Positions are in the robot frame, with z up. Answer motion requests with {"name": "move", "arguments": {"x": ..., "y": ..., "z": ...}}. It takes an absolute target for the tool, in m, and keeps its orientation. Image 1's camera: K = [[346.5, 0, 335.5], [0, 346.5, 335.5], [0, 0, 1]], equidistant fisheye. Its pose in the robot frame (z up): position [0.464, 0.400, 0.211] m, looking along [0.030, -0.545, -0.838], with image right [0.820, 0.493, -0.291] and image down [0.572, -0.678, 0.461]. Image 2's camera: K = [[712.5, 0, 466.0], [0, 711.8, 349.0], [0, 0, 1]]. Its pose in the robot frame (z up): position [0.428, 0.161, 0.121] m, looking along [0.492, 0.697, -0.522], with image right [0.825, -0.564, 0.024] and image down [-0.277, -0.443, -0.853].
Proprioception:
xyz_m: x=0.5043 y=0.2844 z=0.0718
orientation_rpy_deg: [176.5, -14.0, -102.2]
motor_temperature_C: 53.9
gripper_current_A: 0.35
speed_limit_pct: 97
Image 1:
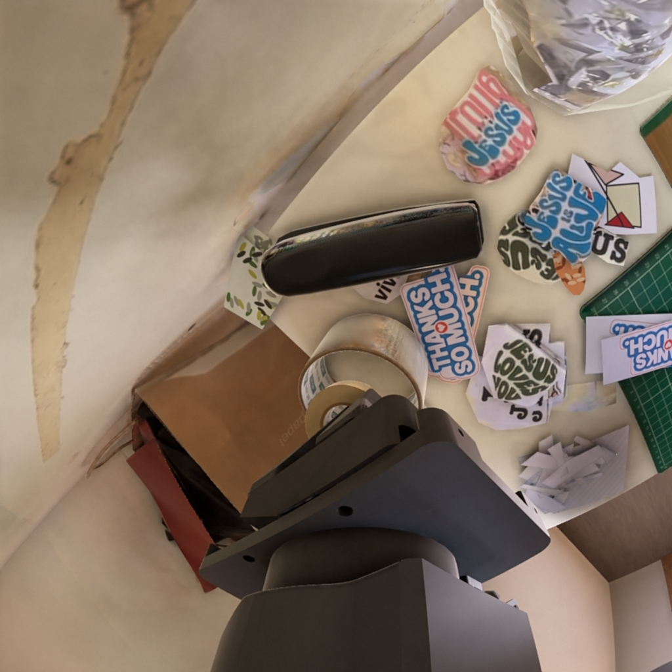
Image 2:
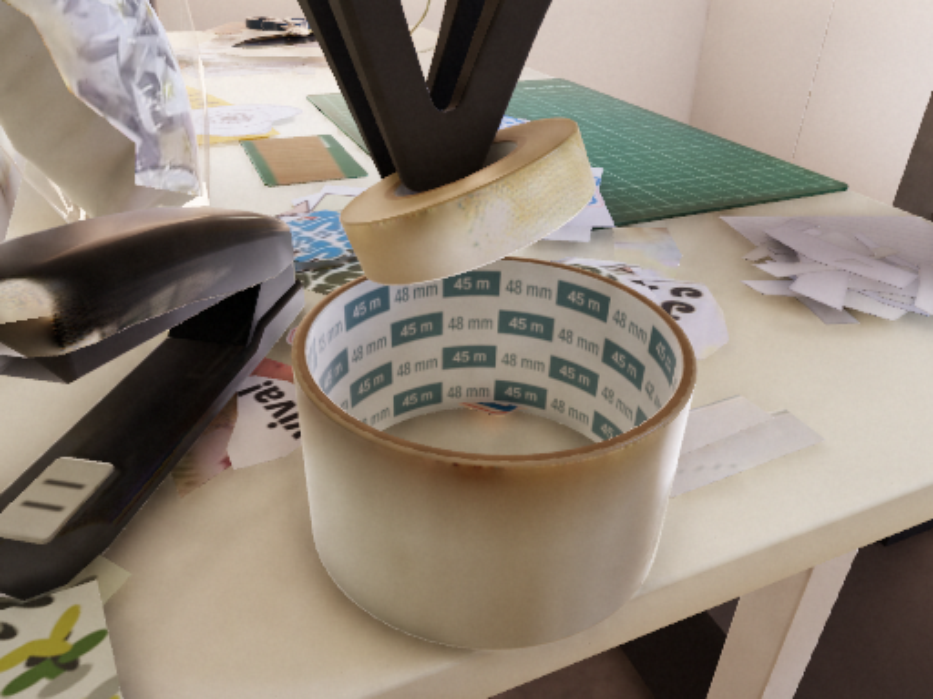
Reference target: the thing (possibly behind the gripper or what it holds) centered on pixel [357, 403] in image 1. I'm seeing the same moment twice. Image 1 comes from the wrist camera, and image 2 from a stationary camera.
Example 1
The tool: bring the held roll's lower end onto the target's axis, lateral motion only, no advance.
{"name": "move", "arguments": {"x": 0.5056, "y": 0.2793, "z": 0.0718}}
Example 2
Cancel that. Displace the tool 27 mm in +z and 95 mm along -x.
{"name": "move", "arguments": {"x": 0.4093, "y": 0.2844, "z": 0.0988}}
